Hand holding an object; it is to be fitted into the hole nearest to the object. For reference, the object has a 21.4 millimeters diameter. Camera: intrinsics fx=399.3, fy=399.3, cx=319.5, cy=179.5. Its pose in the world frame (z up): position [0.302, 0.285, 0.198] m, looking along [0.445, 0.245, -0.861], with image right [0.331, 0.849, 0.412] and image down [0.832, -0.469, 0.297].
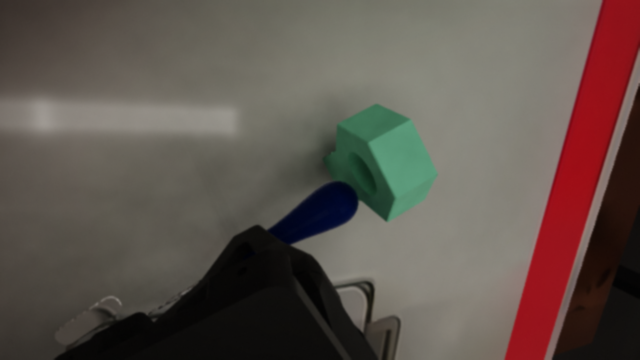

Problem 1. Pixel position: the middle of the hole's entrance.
[361, 174]

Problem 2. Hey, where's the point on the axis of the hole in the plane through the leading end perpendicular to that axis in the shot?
[355, 177]

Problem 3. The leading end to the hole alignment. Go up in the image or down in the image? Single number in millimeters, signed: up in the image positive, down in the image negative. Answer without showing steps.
5.4

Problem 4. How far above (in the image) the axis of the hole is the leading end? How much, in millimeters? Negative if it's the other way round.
-5.4

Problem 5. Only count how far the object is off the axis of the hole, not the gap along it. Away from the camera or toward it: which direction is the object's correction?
Toward the camera.

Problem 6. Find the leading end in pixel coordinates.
[355, 191]

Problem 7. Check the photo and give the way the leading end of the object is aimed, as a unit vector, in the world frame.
[-0.13, 0.97, 0.18]

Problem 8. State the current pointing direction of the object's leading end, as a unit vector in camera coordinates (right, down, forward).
[0.86, -0.51, 0.03]

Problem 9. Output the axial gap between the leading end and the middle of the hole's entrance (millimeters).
3.3 mm

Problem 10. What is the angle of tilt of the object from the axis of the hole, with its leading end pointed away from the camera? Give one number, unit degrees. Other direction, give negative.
-13

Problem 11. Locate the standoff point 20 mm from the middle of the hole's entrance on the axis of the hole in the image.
[324, 195]

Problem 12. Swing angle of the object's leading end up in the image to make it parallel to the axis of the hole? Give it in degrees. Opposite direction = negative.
-1

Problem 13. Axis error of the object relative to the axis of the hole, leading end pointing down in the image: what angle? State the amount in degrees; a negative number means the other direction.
-1

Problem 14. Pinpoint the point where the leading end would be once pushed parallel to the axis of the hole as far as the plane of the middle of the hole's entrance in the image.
[361, 187]

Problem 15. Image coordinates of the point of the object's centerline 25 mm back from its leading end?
[310, 218]

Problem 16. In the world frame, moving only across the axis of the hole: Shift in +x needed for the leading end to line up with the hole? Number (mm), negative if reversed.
-10.1

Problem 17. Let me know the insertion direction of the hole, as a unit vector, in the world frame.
[0.00, 1.00, 0.00]

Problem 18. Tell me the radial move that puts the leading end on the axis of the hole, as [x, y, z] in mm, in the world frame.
[-10.1, 0.0, 6.6]
